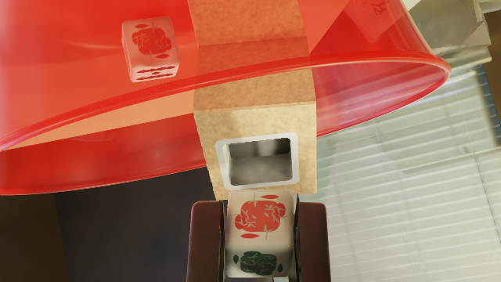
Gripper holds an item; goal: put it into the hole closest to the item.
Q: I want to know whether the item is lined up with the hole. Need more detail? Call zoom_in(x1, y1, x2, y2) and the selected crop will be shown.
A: zoom_in(160, 90, 350, 280)
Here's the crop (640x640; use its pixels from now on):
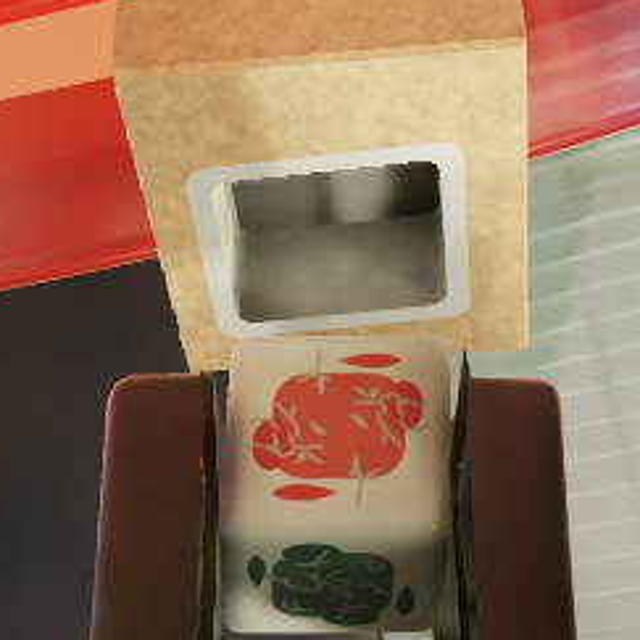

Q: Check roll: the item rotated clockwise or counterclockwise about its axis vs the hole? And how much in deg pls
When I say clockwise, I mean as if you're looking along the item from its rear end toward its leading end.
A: clockwise, 7°

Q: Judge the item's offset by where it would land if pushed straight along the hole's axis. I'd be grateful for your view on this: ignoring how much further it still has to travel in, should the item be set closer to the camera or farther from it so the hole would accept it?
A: closer

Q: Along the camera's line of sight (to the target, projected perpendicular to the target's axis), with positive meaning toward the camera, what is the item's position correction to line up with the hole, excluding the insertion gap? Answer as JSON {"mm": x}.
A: {"mm": 5.6}

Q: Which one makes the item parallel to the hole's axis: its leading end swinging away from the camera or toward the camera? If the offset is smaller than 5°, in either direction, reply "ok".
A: ok

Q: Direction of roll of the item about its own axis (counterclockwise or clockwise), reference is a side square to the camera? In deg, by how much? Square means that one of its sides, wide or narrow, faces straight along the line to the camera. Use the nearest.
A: clockwise, 2°

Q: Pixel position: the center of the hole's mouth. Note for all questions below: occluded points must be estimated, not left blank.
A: [333, 246]

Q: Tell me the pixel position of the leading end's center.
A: [337, 392]

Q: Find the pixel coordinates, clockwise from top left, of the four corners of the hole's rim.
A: [207, 178], [439, 160], [448, 308], [238, 323]

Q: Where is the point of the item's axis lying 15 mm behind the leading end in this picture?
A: [337, 572]

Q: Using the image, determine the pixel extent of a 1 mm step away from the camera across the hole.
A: 8.3

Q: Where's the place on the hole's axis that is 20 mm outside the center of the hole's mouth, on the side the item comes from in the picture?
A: [340, 470]

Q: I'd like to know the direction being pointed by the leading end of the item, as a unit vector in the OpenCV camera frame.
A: [0.01, -0.75, 0.66]

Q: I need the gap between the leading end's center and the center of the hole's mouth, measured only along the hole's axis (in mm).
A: 9.6 mm

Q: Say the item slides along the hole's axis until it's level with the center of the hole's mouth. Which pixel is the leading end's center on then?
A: [334, 292]
